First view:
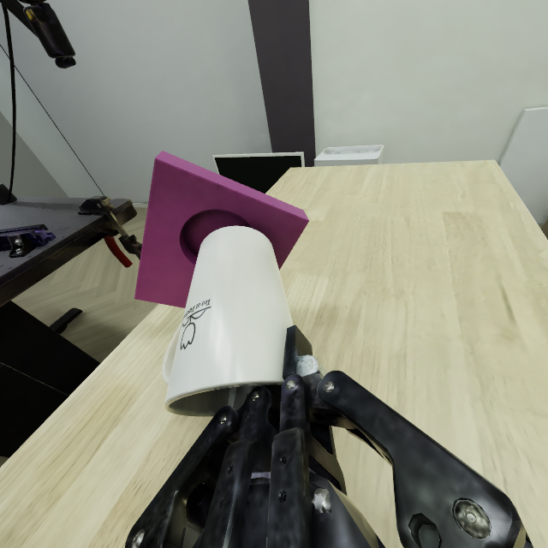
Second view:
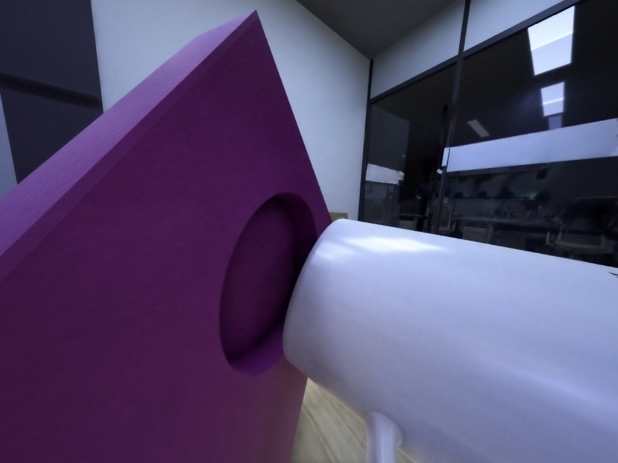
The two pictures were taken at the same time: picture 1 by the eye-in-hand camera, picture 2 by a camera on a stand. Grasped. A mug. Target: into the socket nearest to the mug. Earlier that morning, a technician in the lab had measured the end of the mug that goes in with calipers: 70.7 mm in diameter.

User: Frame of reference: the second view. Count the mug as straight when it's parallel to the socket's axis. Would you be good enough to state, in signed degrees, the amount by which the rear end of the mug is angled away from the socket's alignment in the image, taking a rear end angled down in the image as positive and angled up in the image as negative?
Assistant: +11°

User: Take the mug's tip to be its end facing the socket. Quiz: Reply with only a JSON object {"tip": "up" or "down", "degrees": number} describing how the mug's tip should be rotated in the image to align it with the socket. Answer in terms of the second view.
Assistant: {"tip": "down", "degrees": 11}

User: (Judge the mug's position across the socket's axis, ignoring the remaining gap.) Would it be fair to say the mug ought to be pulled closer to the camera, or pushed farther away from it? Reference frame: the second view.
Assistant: pulled

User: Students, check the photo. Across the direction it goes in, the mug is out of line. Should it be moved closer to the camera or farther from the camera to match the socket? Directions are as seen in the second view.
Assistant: Closer
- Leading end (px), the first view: [237, 252]
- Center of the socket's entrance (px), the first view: [219, 244]
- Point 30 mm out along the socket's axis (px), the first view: [217, 263]
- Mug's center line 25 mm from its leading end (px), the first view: [237, 272]
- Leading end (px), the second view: [320, 283]
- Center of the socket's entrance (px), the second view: [288, 276]
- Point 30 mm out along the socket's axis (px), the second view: [359, 291]
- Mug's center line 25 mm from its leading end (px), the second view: [370, 305]
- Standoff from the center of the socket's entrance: 9 mm
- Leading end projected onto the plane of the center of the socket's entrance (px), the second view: [303, 279]
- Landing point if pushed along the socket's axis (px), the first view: [237, 247]

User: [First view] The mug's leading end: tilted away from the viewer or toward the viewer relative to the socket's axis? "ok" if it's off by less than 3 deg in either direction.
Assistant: Toward

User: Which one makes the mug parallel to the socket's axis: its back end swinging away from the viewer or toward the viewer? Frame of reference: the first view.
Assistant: Toward
